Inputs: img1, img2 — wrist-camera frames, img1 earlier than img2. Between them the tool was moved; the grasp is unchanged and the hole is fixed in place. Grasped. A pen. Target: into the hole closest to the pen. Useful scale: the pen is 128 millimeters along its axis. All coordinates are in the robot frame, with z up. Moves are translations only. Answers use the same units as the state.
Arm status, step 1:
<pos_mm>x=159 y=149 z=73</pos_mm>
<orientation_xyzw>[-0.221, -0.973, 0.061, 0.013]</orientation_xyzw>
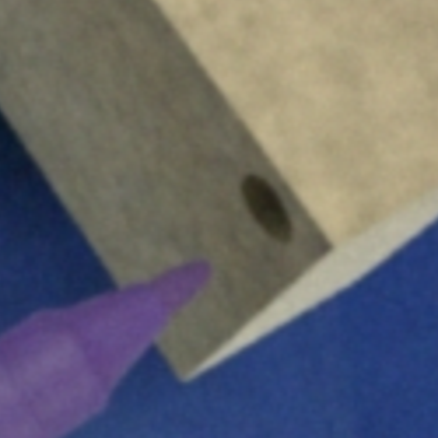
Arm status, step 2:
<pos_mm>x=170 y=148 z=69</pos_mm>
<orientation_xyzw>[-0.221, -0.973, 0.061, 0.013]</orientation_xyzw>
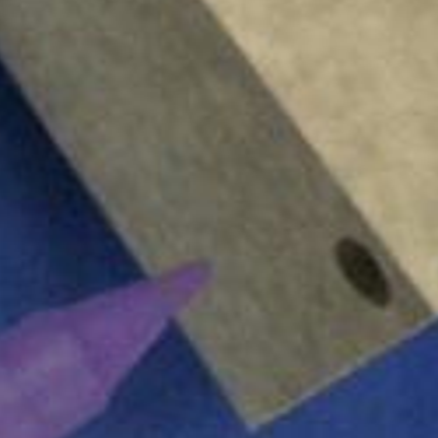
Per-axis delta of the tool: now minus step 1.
x=11 y=-1 z=-4
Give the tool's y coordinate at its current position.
148 mm
